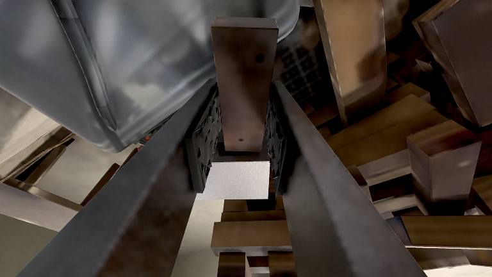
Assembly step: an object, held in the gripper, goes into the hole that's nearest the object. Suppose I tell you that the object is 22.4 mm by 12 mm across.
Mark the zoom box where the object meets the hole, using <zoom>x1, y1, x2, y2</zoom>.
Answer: <zoom>130, 10, 330, 210</zoom>
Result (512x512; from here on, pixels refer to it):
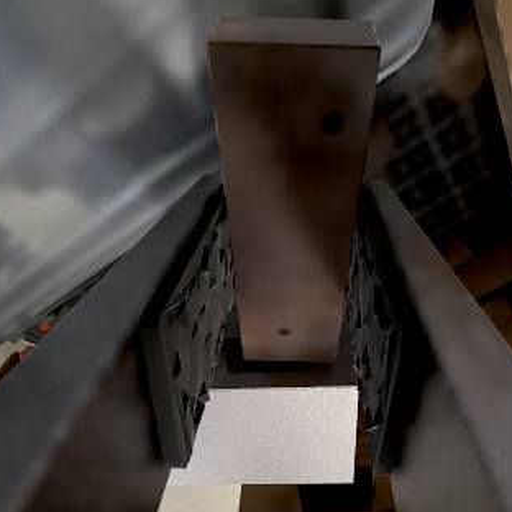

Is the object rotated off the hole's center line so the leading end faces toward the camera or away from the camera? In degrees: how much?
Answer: Away, 10 degrees

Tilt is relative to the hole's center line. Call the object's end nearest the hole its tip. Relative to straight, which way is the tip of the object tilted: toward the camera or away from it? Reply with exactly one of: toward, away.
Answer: away

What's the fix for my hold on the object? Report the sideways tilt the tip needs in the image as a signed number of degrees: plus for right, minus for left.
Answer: 3°
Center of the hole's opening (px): [262, 354]
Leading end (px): [290, 342]
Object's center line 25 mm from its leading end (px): [291, 266]
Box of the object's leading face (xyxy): [243, 323, 336, 363]
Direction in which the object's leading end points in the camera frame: [-0.02, 0.66, 0.75]
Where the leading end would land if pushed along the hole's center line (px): [291, 351]
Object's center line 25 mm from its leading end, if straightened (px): [283, 255]
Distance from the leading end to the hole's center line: 7.5 mm
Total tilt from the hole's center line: 10 degrees
